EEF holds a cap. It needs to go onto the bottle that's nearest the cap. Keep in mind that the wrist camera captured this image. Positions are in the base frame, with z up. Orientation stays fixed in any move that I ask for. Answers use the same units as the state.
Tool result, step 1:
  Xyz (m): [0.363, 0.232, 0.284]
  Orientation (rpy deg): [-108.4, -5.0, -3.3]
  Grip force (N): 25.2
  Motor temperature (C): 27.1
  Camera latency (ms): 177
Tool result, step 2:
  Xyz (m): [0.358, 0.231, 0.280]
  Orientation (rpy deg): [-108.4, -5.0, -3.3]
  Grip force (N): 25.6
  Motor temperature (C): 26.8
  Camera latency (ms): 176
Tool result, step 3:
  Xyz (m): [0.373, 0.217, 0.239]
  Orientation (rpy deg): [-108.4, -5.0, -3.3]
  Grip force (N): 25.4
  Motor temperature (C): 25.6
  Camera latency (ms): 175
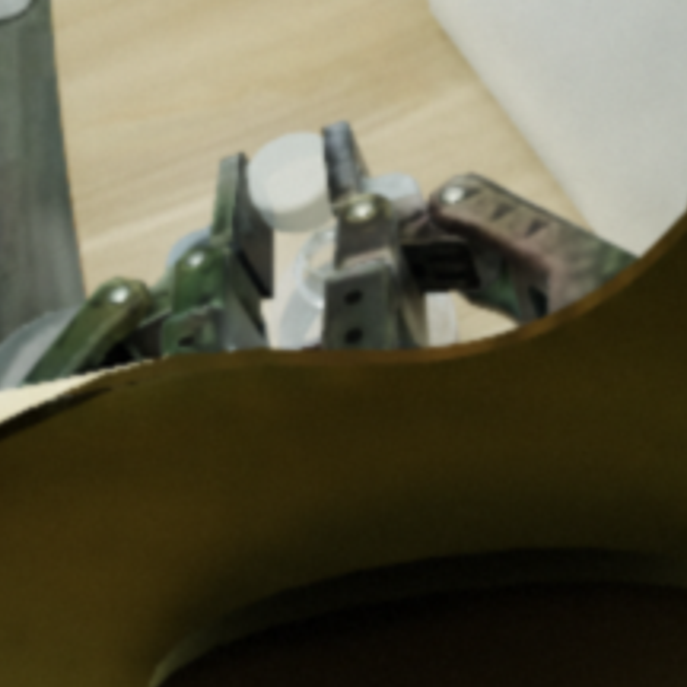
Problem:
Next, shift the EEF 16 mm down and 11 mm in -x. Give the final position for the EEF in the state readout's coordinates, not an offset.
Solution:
[0.362, 0.217, 0.223]

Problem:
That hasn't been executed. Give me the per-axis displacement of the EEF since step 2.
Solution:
[0.015, -0.014, -0.041]

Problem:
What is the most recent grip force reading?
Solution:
25.4 N
